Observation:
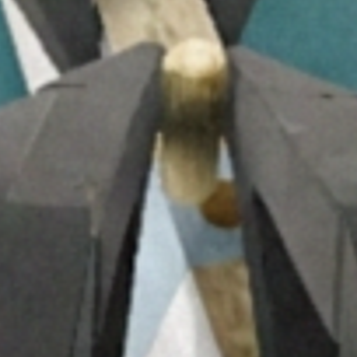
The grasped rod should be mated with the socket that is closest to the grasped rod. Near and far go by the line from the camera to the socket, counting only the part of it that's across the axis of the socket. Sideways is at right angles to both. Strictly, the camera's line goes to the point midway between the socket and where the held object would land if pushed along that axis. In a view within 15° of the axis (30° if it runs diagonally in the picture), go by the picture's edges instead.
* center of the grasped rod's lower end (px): (187, 186)
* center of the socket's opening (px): (224, 203)
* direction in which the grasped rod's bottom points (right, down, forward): [-0.03, 0.65, 0.76]
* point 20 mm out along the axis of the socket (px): (257, 128)
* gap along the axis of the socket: 7 mm
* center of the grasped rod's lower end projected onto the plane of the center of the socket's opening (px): (178, 210)
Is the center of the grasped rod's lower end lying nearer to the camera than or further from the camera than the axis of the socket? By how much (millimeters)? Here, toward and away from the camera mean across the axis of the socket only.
nearer, 4 mm
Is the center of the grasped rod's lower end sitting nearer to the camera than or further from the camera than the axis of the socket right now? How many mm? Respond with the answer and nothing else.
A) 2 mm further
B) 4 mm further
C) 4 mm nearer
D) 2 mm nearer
C
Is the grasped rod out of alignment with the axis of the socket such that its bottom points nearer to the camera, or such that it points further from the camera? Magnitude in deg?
nearer, 5 degrees
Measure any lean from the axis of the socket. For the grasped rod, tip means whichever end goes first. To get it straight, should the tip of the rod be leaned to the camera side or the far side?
Lean it 5° to the far side.
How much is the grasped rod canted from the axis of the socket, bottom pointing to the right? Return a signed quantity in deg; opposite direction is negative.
10
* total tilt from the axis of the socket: 12 degrees
